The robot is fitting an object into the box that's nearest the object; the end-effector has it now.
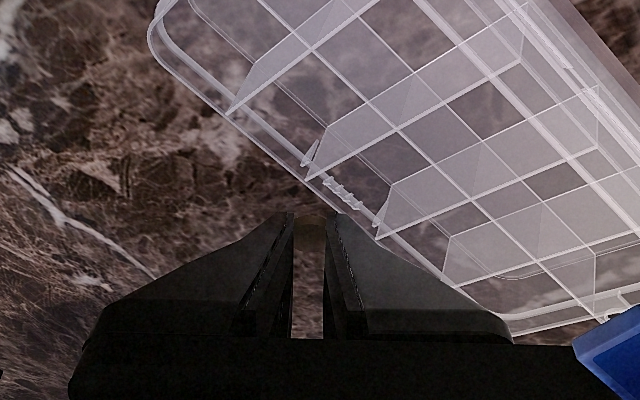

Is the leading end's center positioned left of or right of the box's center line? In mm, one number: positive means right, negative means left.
-14
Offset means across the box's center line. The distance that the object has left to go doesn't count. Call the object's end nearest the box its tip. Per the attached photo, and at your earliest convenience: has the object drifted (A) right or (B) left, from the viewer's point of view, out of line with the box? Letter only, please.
B
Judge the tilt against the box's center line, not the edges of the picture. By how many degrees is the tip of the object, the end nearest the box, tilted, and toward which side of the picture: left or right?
15° to the left
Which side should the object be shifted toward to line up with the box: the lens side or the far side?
the lens side
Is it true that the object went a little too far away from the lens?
Yes
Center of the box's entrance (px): (384, 190)
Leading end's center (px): (310, 224)
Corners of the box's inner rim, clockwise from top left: (306, 181), (396, 131), (468, 199), (374, 238)
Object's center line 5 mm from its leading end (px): (310, 241)
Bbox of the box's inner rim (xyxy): [306, 131, 468, 238]
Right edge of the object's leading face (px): (334, 227)
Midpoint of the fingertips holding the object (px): (310, 238)
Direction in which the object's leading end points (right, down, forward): [0.02, -0.78, 0.62]
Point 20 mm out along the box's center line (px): (364, 257)
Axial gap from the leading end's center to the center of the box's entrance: 3 mm
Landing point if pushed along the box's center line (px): (314, 214)
